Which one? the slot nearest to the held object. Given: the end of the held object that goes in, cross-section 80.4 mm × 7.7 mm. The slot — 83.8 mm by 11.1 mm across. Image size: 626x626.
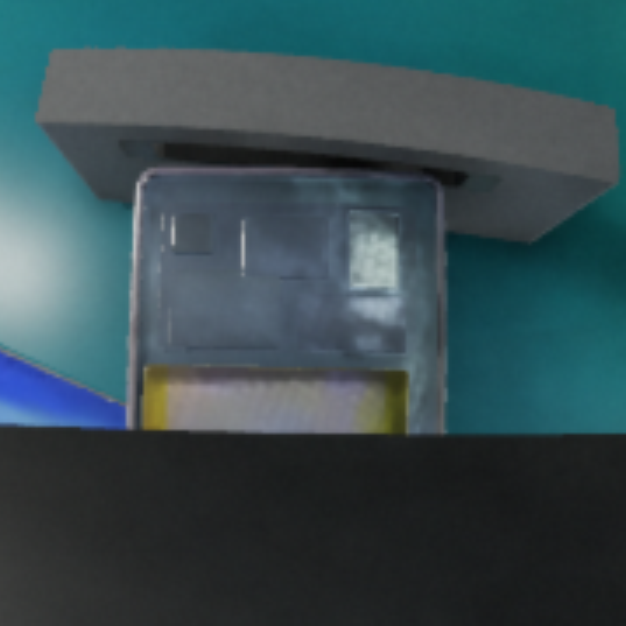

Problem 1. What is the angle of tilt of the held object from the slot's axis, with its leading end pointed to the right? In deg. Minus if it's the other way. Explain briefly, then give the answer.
Leading end at (291, 170)
50 mm back along its center line: (287, 360)
If it were straight, that would be at (273, 359)
The difference has a component of 14.4 px to the right
At about 3.99 px/mm, that's 14.4 / 3.99 = 3.6 mm
Its back end leans asin(3.6 / 50) = 4° that way, so its leading end points to the left
=> -4
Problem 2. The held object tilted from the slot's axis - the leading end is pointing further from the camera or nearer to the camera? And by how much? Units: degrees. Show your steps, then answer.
If it were straight, the held object would be seen about 69° from end-on
It's seen about 71° from end-on
Its back end leans 71 - 69 = 2° further from the camera, so its leading end points nearer to the camera
=> 2 degrees nearer
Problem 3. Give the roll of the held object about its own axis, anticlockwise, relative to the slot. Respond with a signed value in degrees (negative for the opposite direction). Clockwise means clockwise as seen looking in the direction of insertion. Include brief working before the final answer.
Across its leading end, its midline runs from (147, 170) to (433, 176)
Matched to the slot, that would run from (147, 170) to (433, 177)
So it's rolled about 0°
=> 0
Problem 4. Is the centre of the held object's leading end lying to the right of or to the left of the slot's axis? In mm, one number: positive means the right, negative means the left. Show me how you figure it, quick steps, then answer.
Leading end at (291, 170), slot at (310, 162)
Gap along the axis ≈ 2.9 mm
Pushed straight in, it lands at (292, 160)
Its miss has a component of 19.0 px to the left
Scale that way ≈ 3.8 px/mm
Offset = 19.0 / 3.8 = 5.0 mm
=> -5.0
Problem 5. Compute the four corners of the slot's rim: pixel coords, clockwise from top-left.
(150, 142), (471, 173), (459, 187), (157, 158)
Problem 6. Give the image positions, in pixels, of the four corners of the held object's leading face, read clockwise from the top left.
(144, 165), (437, 172), (430, 181), (149, 174)
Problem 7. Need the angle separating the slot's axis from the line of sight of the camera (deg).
68
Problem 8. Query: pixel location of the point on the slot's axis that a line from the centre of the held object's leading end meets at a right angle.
(310, 172)
